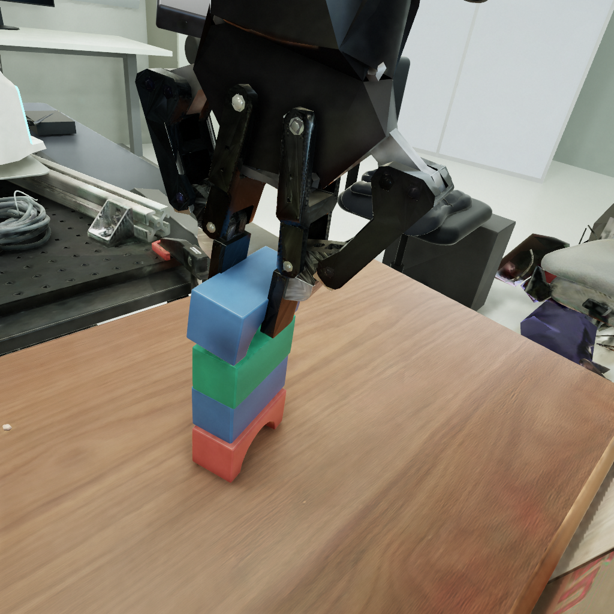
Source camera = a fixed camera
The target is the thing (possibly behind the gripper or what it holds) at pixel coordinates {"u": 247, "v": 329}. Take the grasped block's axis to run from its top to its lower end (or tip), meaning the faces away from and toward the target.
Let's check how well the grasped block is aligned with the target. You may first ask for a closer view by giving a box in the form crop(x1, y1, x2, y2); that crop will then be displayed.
crop(120, 220, 350, 450)
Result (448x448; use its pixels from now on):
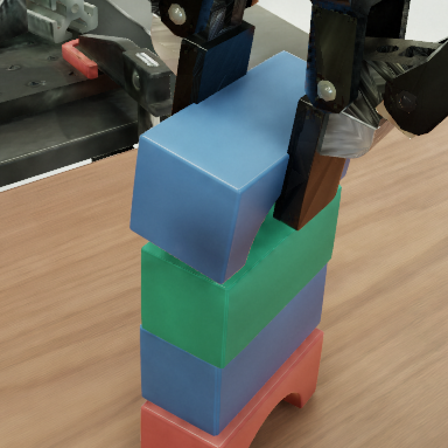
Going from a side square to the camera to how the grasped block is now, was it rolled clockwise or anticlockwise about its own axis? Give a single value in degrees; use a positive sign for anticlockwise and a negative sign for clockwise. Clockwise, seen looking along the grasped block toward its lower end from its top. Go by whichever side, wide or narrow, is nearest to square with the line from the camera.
-29
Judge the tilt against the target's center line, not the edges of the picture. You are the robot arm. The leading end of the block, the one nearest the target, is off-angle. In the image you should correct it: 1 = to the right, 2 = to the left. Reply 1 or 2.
1
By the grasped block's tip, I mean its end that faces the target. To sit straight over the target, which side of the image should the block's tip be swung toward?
Right
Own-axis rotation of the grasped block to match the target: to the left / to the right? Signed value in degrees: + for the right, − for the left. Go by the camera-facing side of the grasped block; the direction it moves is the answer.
1
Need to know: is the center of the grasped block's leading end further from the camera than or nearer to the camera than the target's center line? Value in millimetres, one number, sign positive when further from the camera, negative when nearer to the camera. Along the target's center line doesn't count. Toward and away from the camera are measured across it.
-6.7
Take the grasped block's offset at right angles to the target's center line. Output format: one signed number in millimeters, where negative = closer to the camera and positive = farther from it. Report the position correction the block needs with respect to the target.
6.7
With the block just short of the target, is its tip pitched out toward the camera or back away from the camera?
Back away from the camera
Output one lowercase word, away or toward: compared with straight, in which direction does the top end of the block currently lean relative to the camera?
toward
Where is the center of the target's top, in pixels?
[248, 213]
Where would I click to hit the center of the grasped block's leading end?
[245, 201]
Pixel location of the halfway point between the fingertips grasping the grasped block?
[250, 181]
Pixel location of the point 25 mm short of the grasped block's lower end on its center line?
[260, 125]
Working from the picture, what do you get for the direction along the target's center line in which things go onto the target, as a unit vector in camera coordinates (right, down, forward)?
[-0.13, 0.84, 0.53]
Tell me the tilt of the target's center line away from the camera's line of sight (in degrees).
54°
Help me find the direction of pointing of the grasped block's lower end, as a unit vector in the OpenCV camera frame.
[-0.23, 0.78, 0.58]
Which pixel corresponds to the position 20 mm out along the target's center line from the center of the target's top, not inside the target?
[253, 153]
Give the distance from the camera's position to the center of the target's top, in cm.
24.9 cm
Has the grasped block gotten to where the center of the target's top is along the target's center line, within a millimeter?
no
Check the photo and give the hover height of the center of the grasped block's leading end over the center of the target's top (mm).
8.9 mm
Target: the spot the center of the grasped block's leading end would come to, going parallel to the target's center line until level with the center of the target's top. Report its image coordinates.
[244, 228]
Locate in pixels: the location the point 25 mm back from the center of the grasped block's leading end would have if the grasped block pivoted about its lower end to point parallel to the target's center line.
[251, 120]
